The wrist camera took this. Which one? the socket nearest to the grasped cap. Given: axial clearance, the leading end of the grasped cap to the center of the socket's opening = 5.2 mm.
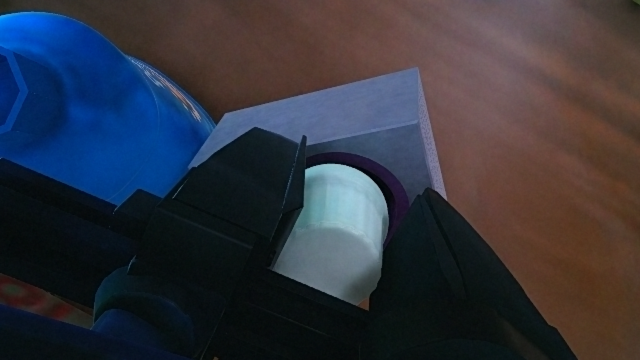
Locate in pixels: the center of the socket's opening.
(341, 208)

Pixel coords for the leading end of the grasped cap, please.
(332, 212)

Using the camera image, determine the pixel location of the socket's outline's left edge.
(288, 197)

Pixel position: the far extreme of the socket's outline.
(333, 246)

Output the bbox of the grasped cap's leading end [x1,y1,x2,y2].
[278, 162, 386, 258]

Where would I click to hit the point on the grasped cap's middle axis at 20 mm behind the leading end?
(328, 259)

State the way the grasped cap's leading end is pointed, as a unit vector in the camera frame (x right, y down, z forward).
[0.06, -0.40, 0.92]

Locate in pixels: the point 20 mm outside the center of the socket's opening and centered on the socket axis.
(329, 267)

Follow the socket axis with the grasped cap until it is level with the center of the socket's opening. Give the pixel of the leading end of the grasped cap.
(335, 199)

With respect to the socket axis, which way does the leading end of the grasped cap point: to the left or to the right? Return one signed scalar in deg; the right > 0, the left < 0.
-4

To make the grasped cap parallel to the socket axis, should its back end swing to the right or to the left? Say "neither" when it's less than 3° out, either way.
left

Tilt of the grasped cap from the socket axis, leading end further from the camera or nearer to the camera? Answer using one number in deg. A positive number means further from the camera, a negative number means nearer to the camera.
14

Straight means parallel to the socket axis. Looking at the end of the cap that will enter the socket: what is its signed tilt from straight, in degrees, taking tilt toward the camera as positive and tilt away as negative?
-14°

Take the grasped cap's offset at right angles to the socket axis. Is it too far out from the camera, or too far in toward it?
Too far in toward the camera, 2.6 mm.

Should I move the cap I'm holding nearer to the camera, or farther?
I should move it farther.

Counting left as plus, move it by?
-2.0 mm

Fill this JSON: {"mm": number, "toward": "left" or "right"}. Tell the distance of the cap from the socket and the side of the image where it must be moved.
{"mm": 2.0, "toward": "right"}
